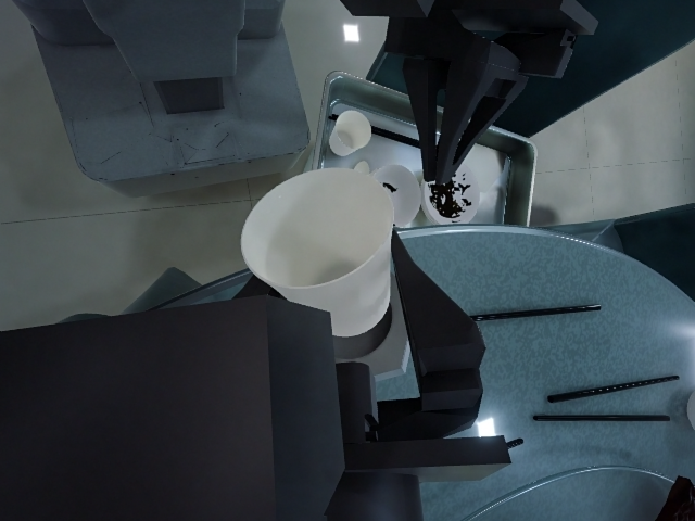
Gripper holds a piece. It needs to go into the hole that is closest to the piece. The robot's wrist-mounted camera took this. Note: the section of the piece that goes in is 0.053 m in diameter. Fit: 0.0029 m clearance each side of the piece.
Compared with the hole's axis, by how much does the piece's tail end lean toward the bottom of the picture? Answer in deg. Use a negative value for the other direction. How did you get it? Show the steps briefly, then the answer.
Leading end at (348,298)
50 mm back along its center line: (327,250)
If it were straight, that would be at (326,266)
The difference has a component of 16.9 px toward the top of the picture
At about 1.9 px/mm, that's 16.9 / 1.9 = 8.9 mm
Its tail end leans asin(8.9 / 50) = 10° that way, so its leading end points toward the bottom of the picture
Final answer: -10
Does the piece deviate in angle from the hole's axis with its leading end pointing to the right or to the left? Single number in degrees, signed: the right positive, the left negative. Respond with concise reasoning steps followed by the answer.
Leading end at (348,298)
50 mm back along its center line: (327,250)
If it were straight, that would be at (326,266)
The difference has a component of 0.1 px to the right
At about 2.04 px/mm, that's 0.1 / 2.04 = 0.0 mm
Its tail end leans asin(0.0 / 50) = 0° that way
Final answer: 0
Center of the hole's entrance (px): (349,314)
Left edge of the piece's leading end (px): (310,301)
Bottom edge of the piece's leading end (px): (347,337)
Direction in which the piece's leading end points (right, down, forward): [0.21, 0.57, 0.80]
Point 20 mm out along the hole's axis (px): (342,306)
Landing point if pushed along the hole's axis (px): (357,311)
